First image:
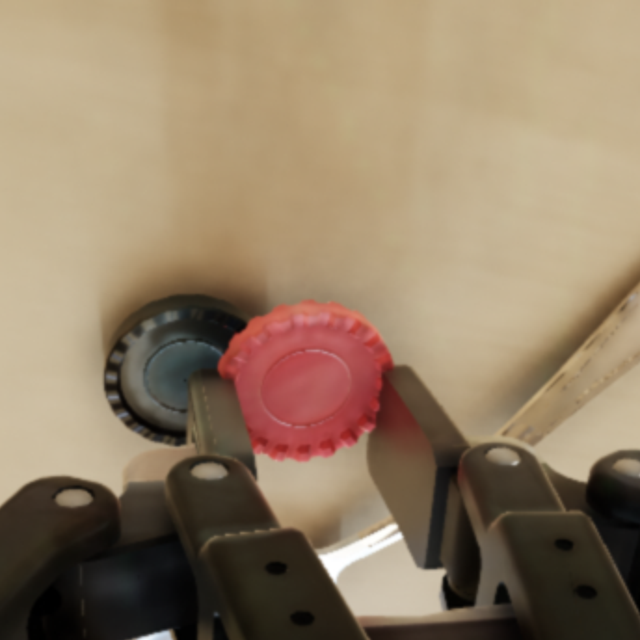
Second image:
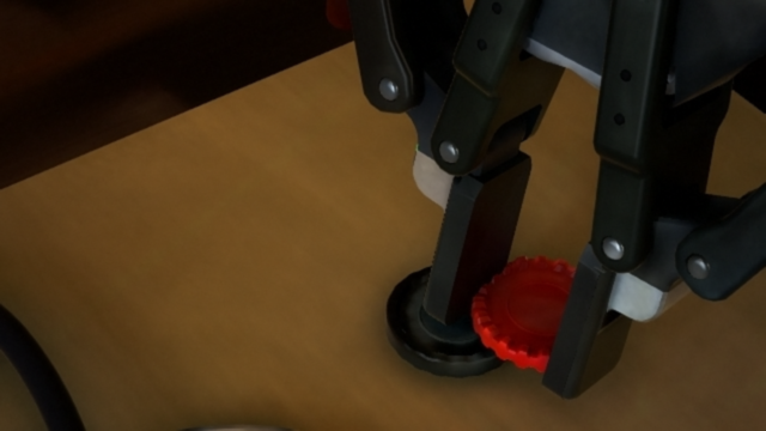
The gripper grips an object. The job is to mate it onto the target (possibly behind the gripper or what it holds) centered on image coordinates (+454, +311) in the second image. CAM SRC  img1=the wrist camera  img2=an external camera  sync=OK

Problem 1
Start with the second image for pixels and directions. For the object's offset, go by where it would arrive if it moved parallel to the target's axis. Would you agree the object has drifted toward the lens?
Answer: Yes
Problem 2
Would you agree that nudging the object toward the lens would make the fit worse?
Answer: Yes
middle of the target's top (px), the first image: x=188, y=381
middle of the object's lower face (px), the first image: x=302, y=376
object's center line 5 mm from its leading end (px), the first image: x=308, y=391
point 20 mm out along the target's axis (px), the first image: x=197, y=447
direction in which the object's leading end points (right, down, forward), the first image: [-0.05, -0.51, 0.86]
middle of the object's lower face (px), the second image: x=540, y=320
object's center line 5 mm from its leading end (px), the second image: x=543, y=305
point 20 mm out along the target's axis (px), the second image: x=462, y=250
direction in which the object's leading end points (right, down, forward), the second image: [-0.07, 0.72, 0.69]
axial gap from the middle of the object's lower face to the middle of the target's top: 7.5 mm
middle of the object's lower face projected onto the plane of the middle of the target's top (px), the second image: x=536, y=342
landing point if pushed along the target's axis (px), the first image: x=295, y=353
